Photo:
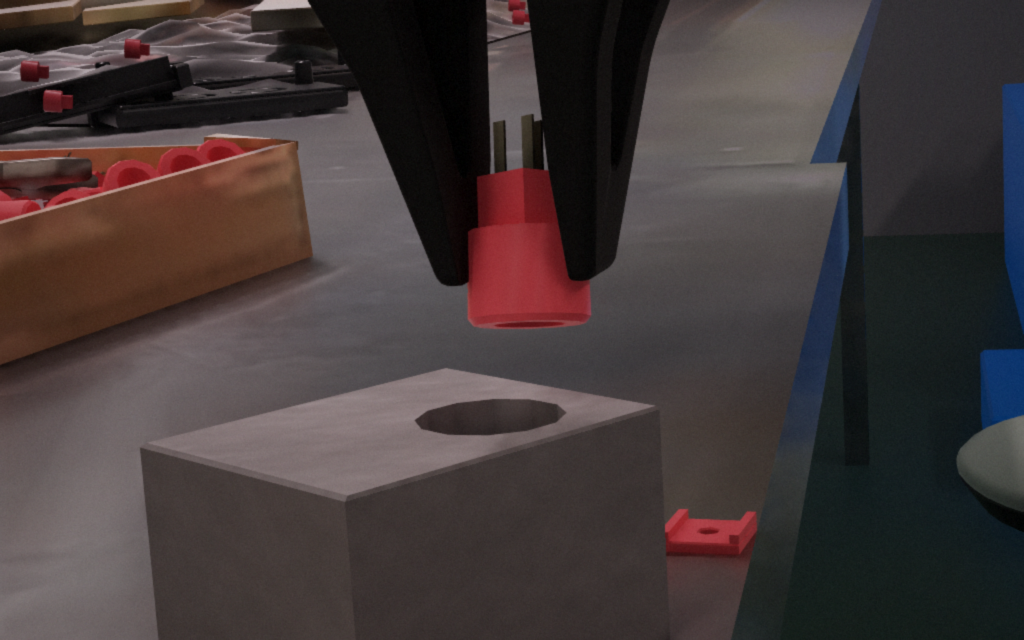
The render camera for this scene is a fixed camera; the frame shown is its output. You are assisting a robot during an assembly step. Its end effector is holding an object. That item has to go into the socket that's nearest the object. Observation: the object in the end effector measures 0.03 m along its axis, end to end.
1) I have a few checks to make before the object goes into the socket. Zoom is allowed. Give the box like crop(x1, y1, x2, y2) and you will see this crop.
crop(220, 40, 740, 560)
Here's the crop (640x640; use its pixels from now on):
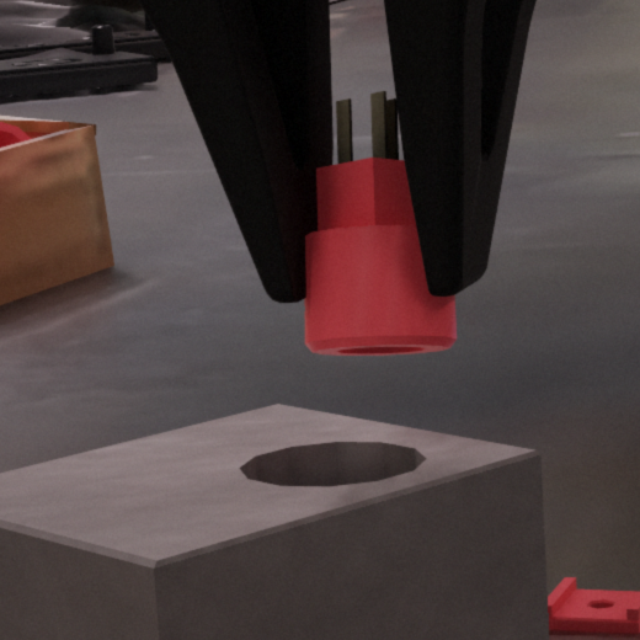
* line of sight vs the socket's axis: 76°

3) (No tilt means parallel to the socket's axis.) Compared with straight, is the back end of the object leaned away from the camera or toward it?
Away from the camera

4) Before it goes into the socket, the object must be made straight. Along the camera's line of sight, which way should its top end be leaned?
Toward the camera
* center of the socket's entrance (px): (332, 463)
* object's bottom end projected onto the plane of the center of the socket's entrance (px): (387, 464)

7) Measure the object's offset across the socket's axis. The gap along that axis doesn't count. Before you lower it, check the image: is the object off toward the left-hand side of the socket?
No
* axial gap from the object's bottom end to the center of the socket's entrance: 1.4 cm

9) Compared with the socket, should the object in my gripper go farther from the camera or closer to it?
It should go farther from the camera.

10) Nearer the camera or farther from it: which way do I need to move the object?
Farther from it.
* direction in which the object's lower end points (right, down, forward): [0.03, 1.00, -0.08]
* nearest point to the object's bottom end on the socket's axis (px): (325, 350)

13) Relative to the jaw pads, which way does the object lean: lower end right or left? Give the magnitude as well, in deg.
1° right

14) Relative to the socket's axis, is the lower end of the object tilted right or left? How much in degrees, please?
2° left
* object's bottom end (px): (381, 350)
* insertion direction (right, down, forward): [0.06, 0.98, 0.19]
